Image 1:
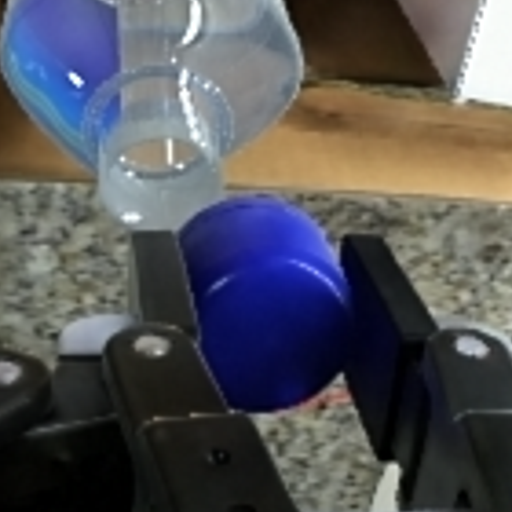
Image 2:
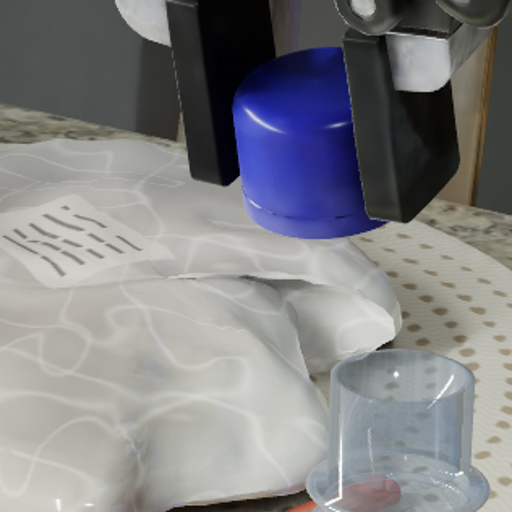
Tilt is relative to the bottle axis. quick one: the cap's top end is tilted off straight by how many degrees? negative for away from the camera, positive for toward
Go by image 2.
+10°

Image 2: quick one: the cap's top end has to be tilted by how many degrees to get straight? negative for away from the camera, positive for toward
-10°

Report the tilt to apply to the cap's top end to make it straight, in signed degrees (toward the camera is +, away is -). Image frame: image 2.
-10°

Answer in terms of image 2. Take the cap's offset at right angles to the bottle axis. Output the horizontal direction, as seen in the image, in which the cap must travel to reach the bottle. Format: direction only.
right

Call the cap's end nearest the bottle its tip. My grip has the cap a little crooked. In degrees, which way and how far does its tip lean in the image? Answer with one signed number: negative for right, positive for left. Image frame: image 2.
-8°

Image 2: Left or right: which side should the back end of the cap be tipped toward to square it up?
Right

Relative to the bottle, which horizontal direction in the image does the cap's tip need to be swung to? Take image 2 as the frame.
Left

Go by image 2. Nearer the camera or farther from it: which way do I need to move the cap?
Nearer the camera.
